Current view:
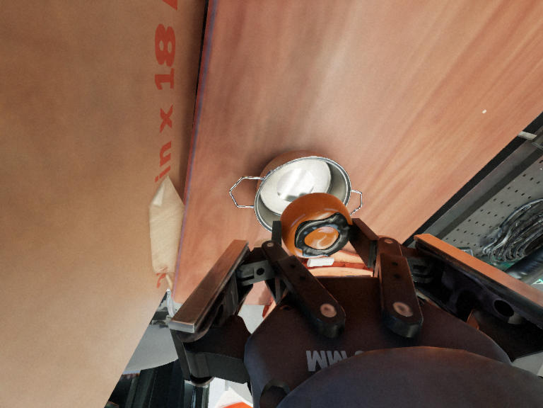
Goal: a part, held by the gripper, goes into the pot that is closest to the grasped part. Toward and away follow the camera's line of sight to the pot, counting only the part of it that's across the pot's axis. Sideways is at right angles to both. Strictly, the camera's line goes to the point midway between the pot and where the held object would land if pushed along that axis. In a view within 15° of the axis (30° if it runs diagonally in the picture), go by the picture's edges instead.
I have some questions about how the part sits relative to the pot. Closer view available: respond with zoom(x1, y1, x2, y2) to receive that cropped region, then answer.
zoom(210, 100, 410, 300)
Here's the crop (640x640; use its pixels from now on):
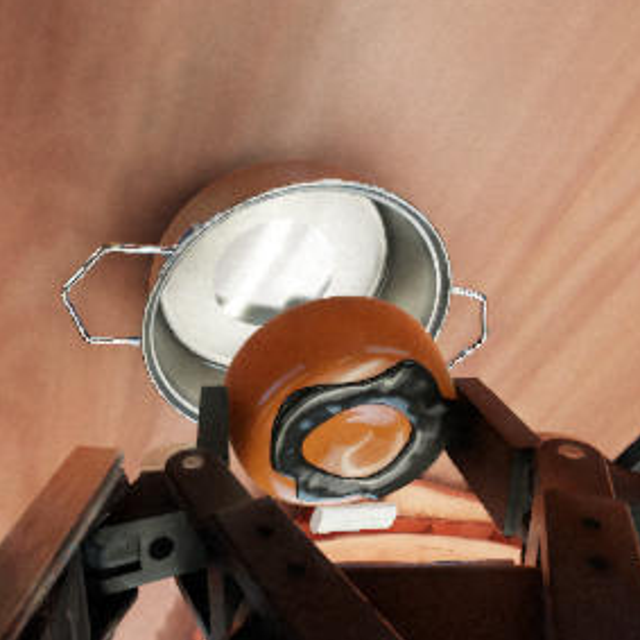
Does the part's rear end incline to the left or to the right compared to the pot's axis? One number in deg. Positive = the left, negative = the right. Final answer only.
0
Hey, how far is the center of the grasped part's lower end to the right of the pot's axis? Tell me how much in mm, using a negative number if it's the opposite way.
0.4
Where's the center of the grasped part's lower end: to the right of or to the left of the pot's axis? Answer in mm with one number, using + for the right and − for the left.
0.4
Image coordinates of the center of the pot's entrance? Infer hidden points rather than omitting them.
(298, 329)
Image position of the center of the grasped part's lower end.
(321, 376)
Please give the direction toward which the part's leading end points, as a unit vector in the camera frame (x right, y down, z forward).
[-0.15, -0.60, 0.79]
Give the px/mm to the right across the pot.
3.2
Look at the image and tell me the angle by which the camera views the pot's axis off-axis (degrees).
41°
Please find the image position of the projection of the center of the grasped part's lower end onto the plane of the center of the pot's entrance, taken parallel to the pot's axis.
(299, 328)
